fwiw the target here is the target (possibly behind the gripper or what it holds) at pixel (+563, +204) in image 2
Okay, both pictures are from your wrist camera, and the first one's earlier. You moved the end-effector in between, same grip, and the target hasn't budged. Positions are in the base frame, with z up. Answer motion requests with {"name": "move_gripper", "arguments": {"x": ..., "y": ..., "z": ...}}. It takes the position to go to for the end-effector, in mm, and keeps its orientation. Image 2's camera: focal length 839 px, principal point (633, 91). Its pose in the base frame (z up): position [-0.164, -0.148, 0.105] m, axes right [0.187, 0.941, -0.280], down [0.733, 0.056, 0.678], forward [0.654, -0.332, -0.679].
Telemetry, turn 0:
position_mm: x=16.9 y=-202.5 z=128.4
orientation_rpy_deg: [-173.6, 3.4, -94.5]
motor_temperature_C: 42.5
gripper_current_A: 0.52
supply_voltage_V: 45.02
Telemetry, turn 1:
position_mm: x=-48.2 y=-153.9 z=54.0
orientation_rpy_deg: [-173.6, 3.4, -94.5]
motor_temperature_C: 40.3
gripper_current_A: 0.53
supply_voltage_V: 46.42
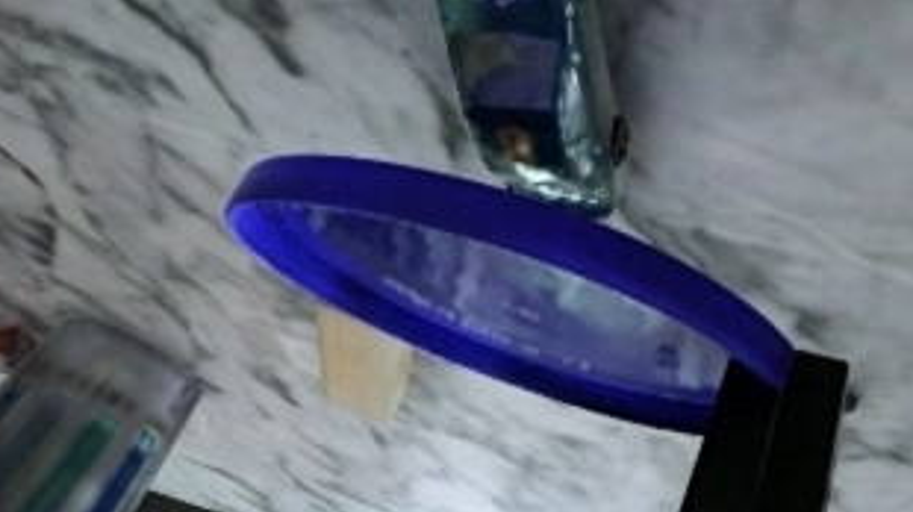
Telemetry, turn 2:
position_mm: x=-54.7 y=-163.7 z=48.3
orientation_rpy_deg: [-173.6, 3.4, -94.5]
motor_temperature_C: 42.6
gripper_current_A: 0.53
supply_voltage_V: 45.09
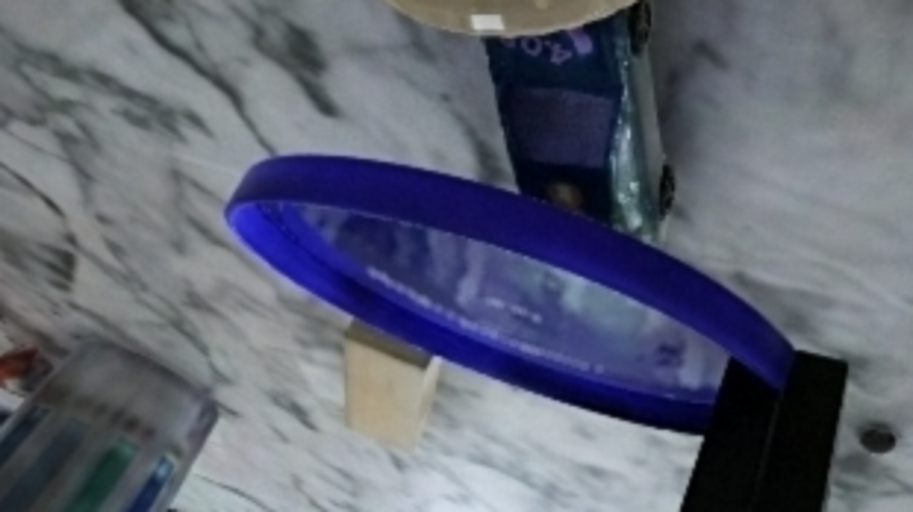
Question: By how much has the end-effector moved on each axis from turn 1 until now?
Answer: x=-6.5 y=-9.8 z=-5.7
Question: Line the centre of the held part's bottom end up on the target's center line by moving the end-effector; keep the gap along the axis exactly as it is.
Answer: {"name": "move_gripper", "arguments": {"x": -53.2, "y": -164.3, "z": 48.3}}
